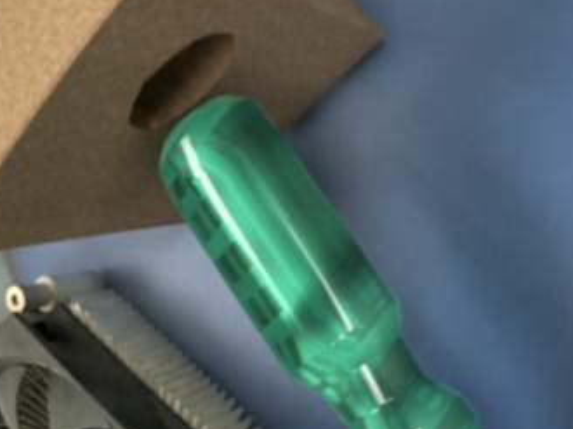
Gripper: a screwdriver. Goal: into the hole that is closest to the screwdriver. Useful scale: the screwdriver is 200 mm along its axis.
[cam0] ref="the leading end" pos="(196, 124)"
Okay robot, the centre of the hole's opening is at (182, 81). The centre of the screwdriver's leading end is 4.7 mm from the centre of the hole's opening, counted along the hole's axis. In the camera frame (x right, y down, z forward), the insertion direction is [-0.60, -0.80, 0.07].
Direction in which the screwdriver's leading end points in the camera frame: [-0.58, -0.81, 0.01]
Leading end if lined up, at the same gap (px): (195, 99)
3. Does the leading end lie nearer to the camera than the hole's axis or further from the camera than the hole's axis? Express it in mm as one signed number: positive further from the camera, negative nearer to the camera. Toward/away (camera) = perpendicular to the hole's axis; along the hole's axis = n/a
9.1
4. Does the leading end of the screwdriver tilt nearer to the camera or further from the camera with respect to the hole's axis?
Nearer
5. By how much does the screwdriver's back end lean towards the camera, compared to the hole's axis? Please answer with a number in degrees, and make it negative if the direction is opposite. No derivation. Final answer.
-4
